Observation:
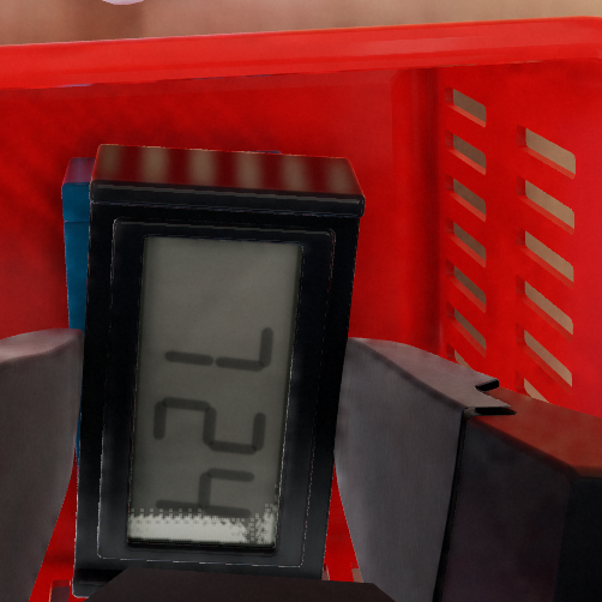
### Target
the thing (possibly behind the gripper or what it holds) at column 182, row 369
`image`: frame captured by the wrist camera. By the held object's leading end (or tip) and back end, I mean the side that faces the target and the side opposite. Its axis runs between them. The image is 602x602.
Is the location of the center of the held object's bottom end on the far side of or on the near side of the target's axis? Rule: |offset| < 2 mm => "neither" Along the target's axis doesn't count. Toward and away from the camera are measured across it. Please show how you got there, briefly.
Leading end at (209, 349), target at (182, 369)
Gap along the axis ≈ 11.7 mm
Pushed straight on, it lands at (207, 314)
Its miss has a component of 53.1 px to the near side
Scale that way ≈ 6.31 px/mm
Offset = 53.1 / 6.31 = 8.4 mm
Answer: Near side
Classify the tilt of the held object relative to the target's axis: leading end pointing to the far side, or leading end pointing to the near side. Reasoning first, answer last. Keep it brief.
If it were straight, the held object would be seen about 25° from end-on
It's seen about 29° from end-on
Its back end leans 29 - 25 = 4° to the far side, so its leading end points to the near side
Answer: Near side
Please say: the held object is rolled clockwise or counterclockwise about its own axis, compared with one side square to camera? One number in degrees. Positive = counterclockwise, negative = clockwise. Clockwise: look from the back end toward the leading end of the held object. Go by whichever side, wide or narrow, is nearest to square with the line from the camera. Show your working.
Across its leading end, its midline runs from (89, 343) to (330, 355)
Square to the camera, that would run from (89, 354) to (330, 344)
So it's rolled about 6° clockwise
Answer: -6
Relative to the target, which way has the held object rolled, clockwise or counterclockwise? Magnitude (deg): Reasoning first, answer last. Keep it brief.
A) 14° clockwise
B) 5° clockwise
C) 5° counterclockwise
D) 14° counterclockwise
Across its leading end, its midline runs from (89, 343) to (330, 355)
Matched to the target, that would run from (89, 353) to (330, 345)
So it's rolled about 5° clockwise
Answer: B
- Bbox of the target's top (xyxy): [58, 174, 298, 552]
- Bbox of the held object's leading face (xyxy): [80, 141, 350, 538]
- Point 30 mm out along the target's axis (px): (185, 479)
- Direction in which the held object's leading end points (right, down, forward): [-0.02, -0.25, 0.97]
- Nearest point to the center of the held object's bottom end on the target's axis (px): (183, 407)
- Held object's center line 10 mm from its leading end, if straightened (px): (212, 383)
